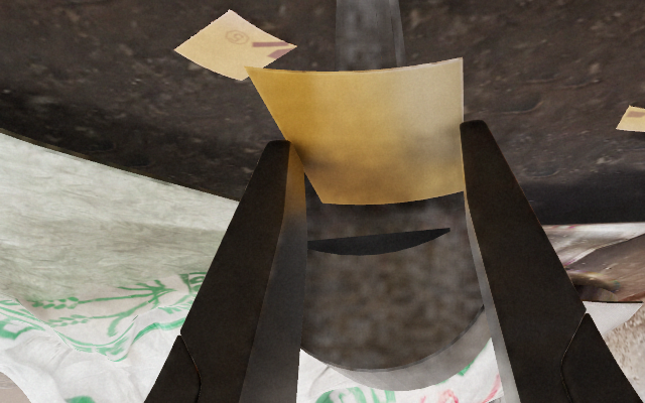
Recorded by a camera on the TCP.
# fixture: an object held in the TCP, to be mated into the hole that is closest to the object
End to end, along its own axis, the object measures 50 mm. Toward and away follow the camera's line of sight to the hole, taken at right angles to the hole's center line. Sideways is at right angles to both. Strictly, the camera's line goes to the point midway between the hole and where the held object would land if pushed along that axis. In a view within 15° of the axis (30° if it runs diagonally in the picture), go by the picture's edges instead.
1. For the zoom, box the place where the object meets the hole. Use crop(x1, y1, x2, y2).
crop(280, 0, 590, 310)
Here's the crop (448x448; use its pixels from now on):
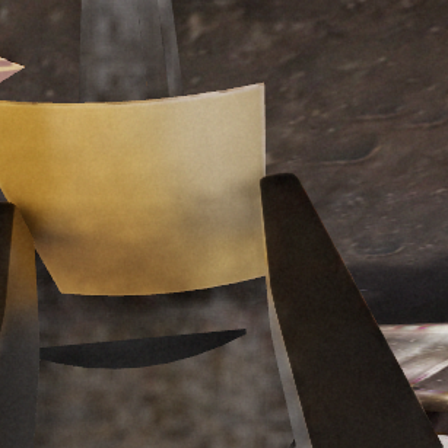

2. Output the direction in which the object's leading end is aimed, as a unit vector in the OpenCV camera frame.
[0.24, 0.37, 0.90]

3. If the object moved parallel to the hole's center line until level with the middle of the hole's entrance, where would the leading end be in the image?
(170,305)

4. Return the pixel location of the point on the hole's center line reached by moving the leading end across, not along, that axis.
(126,339)

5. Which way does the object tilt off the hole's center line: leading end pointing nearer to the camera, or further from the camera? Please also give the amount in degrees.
nearer, 1°

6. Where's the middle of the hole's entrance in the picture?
(134,353)

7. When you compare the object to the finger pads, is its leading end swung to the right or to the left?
right

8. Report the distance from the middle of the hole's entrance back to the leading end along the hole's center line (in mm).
6.2 mm

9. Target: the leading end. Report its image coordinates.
(163,289)

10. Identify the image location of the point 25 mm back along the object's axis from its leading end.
(128,207)

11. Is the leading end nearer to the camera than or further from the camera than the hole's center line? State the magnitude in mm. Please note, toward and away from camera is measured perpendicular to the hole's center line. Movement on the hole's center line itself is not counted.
further, 4.0 mm

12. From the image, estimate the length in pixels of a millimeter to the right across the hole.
7.3

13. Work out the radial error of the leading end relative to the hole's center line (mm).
8.5 mm

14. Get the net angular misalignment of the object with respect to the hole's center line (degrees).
1°
